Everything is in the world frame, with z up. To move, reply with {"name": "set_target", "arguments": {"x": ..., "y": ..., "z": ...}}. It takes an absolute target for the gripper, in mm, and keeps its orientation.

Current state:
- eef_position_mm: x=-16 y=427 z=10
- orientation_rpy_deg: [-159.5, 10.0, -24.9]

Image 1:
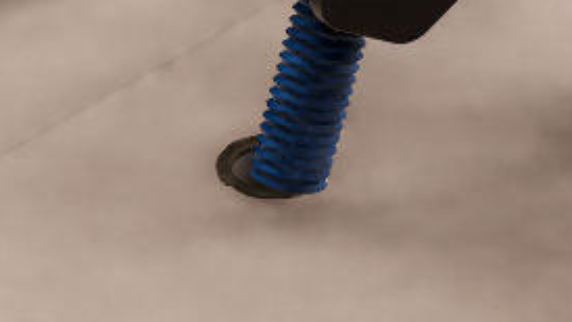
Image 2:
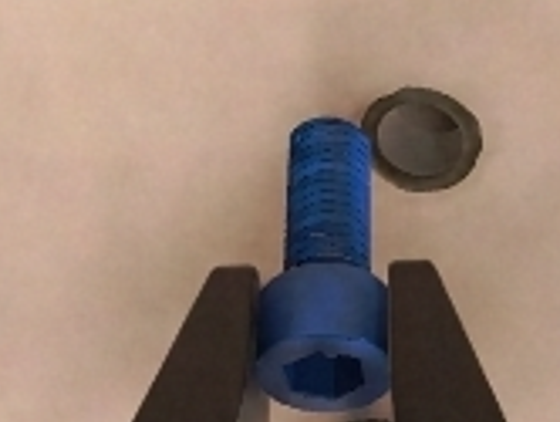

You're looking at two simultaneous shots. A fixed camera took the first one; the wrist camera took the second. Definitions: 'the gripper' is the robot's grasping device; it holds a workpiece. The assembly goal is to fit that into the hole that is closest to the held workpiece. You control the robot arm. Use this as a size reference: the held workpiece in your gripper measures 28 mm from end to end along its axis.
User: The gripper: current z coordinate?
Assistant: 10
